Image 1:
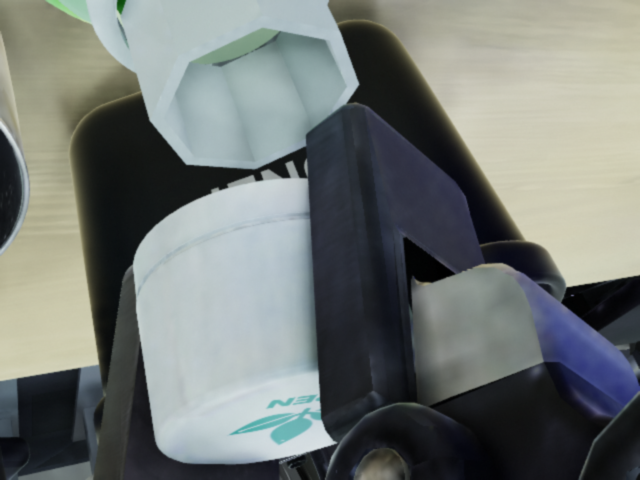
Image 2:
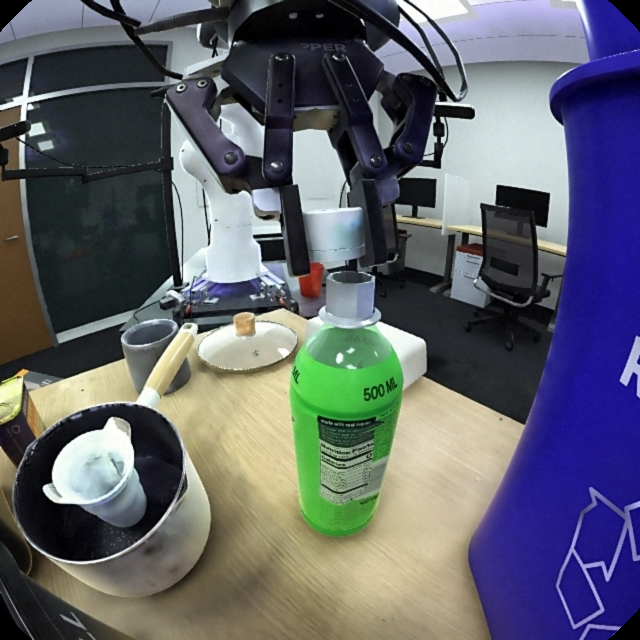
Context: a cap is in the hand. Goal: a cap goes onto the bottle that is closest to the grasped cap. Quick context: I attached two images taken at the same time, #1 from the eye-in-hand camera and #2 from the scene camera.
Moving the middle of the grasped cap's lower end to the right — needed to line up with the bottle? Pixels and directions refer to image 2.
Yes
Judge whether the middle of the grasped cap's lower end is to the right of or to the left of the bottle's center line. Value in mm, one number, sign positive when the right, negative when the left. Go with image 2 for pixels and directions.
-8.9
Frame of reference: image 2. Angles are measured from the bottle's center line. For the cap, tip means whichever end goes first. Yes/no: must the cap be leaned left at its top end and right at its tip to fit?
no
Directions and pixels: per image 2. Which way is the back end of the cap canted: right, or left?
It's canted left.
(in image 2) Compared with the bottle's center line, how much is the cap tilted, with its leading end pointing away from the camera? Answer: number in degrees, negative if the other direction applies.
-1
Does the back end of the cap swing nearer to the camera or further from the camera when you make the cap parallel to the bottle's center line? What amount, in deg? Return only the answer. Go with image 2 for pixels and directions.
Nearer, 1 degree
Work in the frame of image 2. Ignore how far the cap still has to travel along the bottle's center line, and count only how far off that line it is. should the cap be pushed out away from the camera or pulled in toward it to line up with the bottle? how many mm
pushed out away from the camera, 8.4 mm
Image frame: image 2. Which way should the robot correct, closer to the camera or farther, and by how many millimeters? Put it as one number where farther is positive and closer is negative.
+8.4 mm
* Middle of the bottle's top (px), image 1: (258, 102)
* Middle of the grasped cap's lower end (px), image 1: (259, 251)
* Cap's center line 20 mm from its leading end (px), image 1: (296, 414)
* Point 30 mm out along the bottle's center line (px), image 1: (348, 332)
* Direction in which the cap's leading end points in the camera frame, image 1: [-0.23, -0.84, 0.48]
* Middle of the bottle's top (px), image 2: (351, 277)
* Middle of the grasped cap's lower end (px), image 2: (332, 255)
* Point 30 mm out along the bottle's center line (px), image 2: (352, 215)
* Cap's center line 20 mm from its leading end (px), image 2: (328, 211)
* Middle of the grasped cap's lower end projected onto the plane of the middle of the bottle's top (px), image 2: (332, 281)
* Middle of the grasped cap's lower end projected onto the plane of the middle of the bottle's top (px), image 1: (232, 171)
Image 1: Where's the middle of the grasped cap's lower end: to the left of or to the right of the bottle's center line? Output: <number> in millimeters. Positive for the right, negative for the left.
-5.8
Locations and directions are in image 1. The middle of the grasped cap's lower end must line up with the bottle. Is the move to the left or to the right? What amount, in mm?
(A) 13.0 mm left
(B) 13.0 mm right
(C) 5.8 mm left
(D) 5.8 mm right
D
